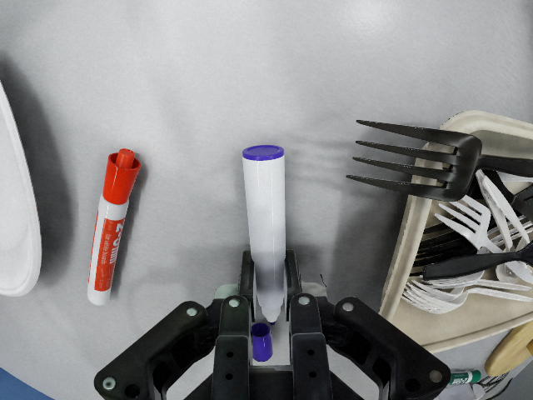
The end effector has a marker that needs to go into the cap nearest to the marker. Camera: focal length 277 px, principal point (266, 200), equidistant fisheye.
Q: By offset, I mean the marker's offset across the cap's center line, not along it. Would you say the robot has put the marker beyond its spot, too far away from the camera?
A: No
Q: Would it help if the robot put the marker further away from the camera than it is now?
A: Yes
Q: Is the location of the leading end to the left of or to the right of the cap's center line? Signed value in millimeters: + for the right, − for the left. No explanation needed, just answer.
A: +9
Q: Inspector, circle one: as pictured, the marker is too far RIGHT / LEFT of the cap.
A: Right
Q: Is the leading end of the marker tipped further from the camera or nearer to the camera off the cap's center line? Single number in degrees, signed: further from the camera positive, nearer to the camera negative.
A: +1
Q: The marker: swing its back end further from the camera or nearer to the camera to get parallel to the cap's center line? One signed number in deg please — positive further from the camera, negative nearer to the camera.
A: +1
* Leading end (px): (272, 323)
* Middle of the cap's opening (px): (259, 329)
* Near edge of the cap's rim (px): (260, 336)
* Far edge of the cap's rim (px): (259, 323)
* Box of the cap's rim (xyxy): [251, 323, 268, 336]
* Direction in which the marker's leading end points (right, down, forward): [0.05, 0.90, 0.44]
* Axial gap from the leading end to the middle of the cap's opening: 13 mm
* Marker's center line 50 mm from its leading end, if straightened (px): (271, 266)
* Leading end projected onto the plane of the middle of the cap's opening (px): (272, 335)
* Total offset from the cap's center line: 10 mm
